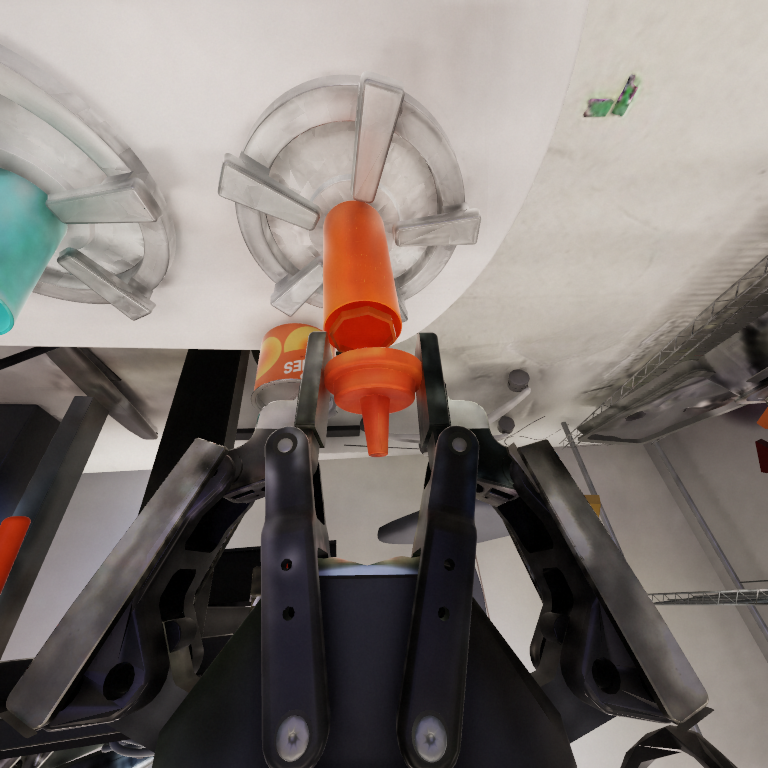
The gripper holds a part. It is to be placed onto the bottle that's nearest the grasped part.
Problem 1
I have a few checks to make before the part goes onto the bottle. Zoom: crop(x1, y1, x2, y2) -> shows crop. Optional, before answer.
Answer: crop(230, 210, 570, 550)
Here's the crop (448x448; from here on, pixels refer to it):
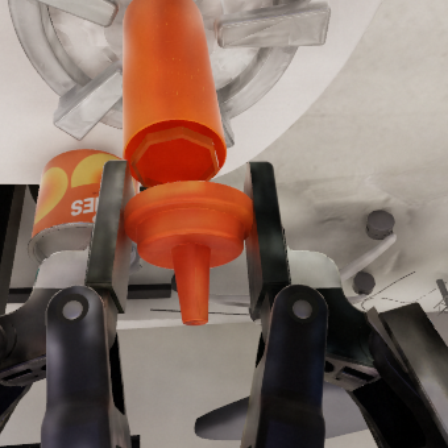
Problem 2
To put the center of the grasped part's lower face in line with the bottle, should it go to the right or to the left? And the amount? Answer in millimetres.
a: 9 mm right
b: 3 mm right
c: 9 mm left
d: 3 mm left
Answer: d
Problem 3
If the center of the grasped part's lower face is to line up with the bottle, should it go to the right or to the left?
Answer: left
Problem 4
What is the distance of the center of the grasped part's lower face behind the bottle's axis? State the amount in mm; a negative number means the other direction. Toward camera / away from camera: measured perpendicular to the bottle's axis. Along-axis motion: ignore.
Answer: -13
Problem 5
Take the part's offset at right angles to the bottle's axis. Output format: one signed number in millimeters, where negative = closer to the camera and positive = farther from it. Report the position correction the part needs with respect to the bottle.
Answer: 13
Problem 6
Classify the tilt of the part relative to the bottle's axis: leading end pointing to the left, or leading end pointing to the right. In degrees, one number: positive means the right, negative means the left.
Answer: 3.7
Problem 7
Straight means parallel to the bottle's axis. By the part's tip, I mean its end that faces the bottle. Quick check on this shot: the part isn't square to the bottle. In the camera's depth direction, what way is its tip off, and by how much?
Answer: Toward the camera, 10.7°
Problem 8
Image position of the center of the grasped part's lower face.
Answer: (189, 212)
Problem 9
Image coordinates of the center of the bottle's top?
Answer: (176, 167)
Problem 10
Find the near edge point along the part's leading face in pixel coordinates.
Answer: (187, 179)
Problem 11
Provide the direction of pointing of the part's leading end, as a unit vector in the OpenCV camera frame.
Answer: [-0.02, -0.92, 0.40]
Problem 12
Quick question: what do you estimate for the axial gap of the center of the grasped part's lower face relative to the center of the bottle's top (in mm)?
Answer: 28
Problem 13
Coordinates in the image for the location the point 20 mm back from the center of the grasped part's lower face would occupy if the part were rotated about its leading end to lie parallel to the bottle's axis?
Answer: (195, 277)
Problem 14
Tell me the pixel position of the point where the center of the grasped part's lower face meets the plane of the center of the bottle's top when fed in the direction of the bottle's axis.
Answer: (183, 139)
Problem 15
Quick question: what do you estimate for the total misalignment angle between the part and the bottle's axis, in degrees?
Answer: 11.3
